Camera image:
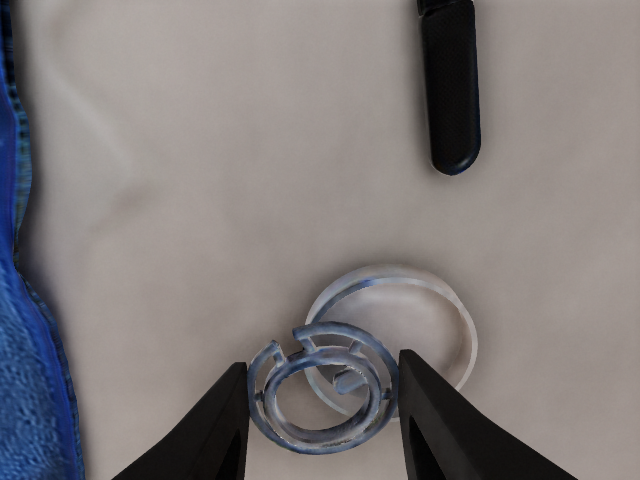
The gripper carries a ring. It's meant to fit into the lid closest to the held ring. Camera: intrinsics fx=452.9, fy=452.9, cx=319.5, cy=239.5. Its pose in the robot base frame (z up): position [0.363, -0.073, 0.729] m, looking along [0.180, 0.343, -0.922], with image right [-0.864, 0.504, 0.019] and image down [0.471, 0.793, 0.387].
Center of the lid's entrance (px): (389,355)
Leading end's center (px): (320,388)
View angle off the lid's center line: 38°
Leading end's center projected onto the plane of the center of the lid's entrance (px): (319,359)

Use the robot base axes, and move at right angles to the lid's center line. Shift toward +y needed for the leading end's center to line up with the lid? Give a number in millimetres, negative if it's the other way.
8.8

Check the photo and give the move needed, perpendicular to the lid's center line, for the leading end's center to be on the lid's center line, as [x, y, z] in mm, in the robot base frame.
[-17.1, 8.8, 0.0]

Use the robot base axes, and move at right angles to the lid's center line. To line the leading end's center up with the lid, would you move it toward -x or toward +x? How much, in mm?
-x, 17.1 mm

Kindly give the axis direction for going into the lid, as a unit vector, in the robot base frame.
[0.00, 0.00, -1.00]

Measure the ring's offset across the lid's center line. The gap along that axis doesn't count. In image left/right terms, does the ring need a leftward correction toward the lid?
No

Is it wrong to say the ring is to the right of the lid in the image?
Yes

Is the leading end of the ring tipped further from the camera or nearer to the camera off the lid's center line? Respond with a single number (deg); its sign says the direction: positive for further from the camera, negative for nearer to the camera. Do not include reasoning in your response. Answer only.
1
